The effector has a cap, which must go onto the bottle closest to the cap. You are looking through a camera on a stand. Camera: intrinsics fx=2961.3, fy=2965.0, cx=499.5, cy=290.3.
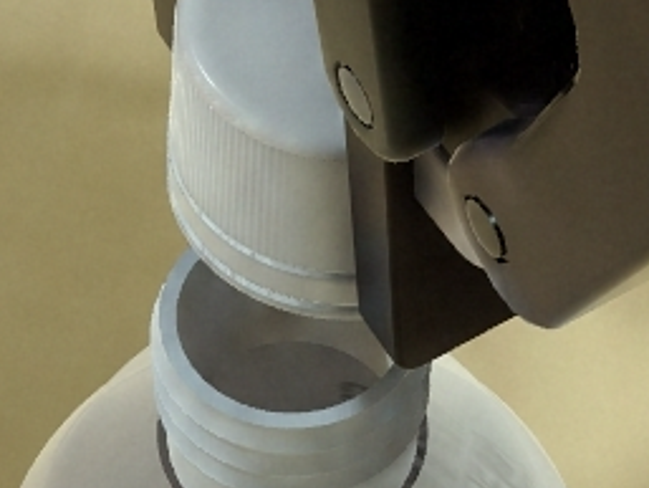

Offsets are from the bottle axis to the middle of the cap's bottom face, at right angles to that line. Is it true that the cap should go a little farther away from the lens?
No
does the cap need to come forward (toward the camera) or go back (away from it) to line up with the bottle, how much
forward, 5.5 mm
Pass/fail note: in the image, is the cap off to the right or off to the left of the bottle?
Off to the right
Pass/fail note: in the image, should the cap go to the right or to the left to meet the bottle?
To the left
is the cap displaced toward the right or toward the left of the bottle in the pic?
toward the right
